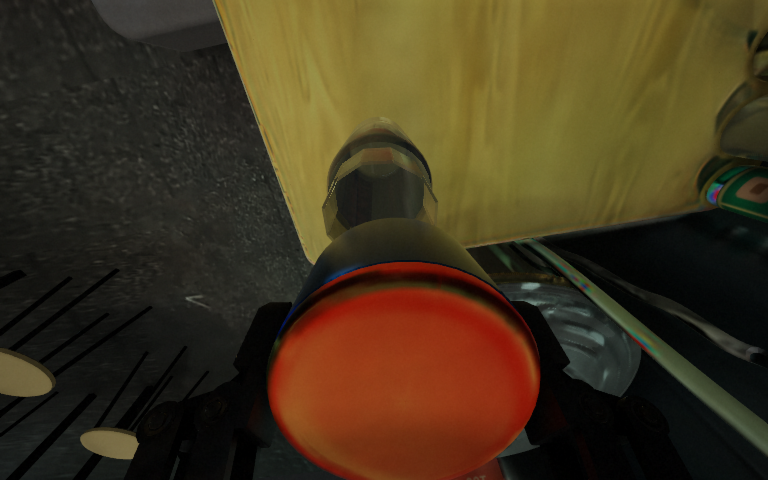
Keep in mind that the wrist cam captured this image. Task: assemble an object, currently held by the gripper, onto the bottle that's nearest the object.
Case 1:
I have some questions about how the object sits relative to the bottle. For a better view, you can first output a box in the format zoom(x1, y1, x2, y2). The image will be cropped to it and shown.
zoom(120, 10, 590, 480)
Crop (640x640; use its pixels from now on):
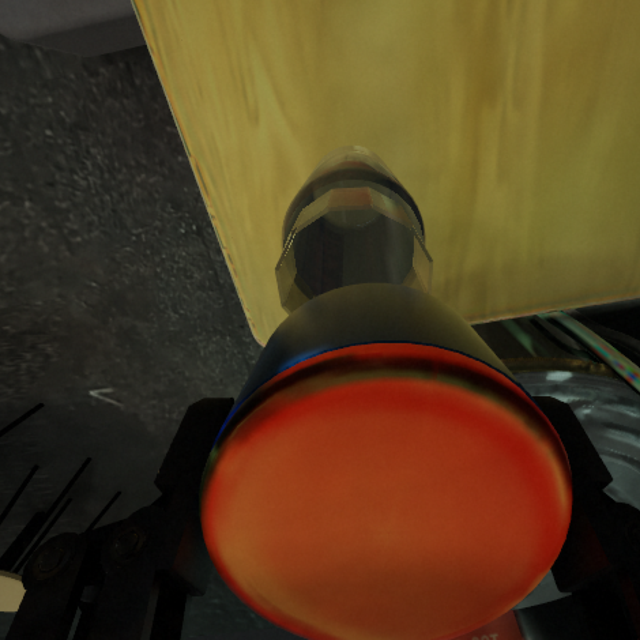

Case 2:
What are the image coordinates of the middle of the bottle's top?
x=354, y=284

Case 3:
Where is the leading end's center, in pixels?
x=373, y=394

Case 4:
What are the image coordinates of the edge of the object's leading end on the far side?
x=378, y=486

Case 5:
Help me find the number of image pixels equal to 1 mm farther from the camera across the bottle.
2.6

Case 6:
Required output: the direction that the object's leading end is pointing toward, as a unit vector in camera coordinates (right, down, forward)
[-0.02, -0.30, 0.95]

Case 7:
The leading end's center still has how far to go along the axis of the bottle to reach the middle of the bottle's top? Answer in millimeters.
40.7 mm

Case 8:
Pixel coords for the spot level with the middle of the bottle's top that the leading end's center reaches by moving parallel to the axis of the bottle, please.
x=366, y=318

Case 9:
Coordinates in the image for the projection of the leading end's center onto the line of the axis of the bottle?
x=357, y=352

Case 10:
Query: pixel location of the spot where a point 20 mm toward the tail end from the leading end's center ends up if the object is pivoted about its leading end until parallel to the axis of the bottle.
x=378, y=458

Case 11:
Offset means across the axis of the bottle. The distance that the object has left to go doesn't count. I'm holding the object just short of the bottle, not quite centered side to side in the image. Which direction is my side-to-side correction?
Leftward.

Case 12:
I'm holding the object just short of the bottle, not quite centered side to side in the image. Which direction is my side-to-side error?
Rightward.

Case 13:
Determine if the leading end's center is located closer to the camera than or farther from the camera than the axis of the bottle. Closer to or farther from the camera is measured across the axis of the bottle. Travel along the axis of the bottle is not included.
farther

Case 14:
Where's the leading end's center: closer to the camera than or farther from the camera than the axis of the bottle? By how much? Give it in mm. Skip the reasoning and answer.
14.4 mm farther

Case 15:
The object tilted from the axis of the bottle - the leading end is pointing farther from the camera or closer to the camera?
farther

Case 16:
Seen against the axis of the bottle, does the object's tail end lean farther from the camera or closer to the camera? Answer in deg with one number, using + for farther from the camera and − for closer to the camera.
-12
